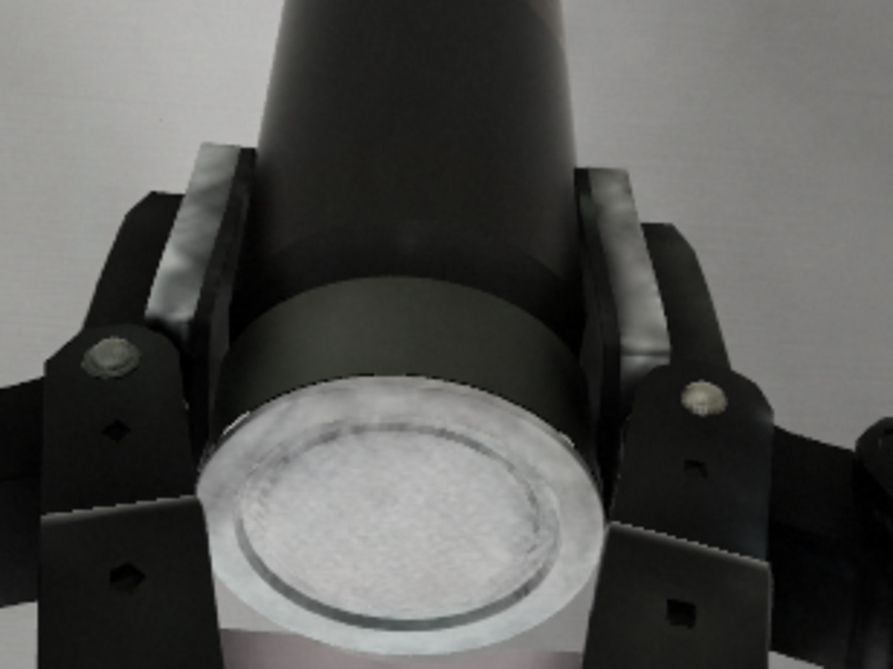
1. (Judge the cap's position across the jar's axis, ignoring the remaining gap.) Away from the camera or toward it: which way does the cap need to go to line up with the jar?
toward
